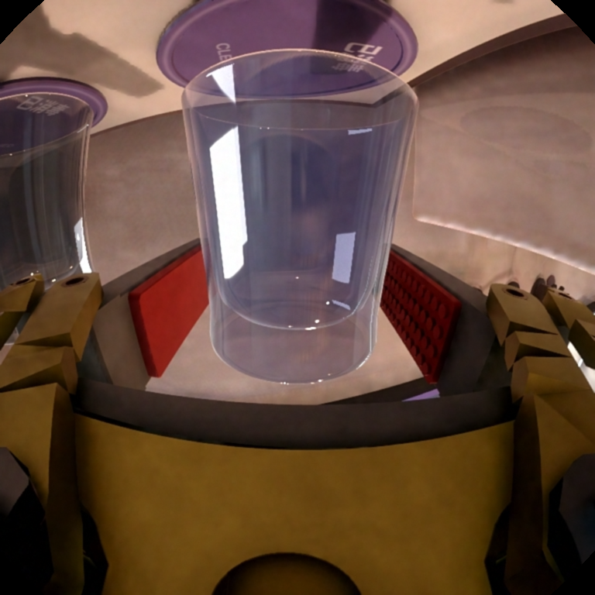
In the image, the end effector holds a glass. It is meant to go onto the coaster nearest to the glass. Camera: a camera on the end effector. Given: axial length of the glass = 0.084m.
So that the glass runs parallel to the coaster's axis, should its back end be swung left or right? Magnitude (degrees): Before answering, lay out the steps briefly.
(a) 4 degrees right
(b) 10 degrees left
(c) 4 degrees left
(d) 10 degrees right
Leading end at (300, 102)
50 mm back along its center line: (295, 247)
If it were straight, that would be at (305, 246)
The difference has a component of 10.1 px left
At about 2.92 px/mm, that's 10.1 / 2.92 = 3.5 mm
Its back end leans asin(3.5 / 50) = 4° that way, so its leading end points right
Final answer: a
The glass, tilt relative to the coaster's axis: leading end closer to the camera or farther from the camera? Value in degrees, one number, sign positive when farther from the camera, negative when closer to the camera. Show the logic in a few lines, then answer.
If it were straight, the glass would be seen about 72° from end-on
It's seen about 70° from end-on
Its back end leans 72 - 70 = 2° closer to the camera, so its leading end points farther from the camera
Final answer: 2
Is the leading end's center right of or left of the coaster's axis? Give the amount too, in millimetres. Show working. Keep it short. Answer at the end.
Leading end at (300, 102), coaster at (287, 60)
Gap along the axis ≈ 19.5 mm
Pushed straight on, it lands at (297, 54)
Its miss has a component of 10.6 px right
Scale that way ≈ 2.92 px/mm
Offset = 10.6 / 2.92 = 3.6 mm
Final answer: Right, 3.6 mm
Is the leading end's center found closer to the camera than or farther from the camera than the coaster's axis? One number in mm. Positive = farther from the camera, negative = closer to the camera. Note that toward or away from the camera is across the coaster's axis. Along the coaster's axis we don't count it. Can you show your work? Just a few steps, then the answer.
Leading end at (300, 102), coaster at (287, 60)
Gap along the axis ≈ 19.5 mm
Pushed straight on, it lands at (297, 54)
Its miss has a component of 4.7 px closer to the camera
Scale that way ≈ 1.2 px/mm
Offset = 4.7 / 1.2 = 3.9 mm
Final answer: -3.9
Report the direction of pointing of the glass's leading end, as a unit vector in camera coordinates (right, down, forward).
[0.03, -0.93, -0.37]
